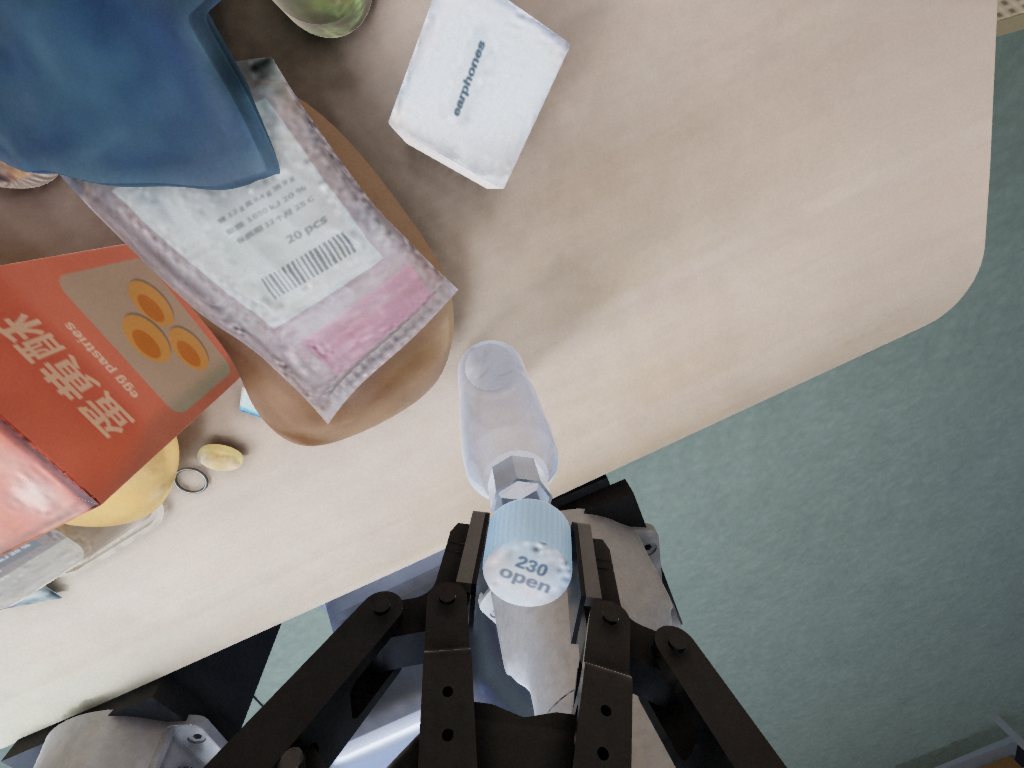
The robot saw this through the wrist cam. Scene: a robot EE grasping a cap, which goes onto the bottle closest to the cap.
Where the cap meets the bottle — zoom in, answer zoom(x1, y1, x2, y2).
zoom(450, 420, 660, 630)
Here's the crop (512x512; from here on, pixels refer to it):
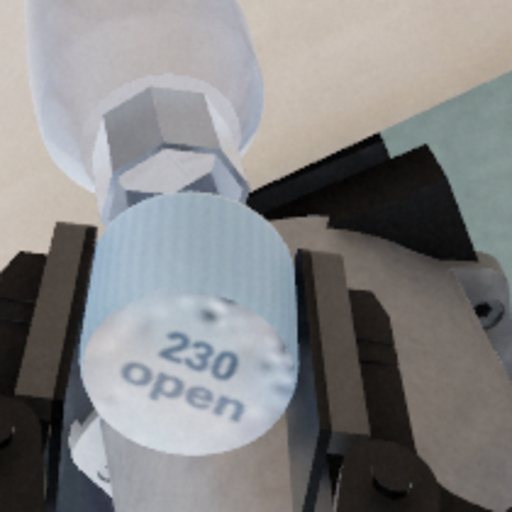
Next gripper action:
Swing the cap's tail end 11° right and 5° to the far side, pivoting on its leading end. Shift the cap 3 mm to the far side. Then guide it straight on.
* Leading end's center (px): [192, 273]
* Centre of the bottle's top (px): [175, 204]
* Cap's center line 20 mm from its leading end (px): [188, 364]
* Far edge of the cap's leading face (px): [209, 353]
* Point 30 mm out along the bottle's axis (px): [203, 325]
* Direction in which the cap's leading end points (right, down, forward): [0.07, -0.36, 0.93]
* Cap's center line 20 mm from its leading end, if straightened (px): [214, 368]
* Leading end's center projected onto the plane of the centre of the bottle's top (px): [172, 190]
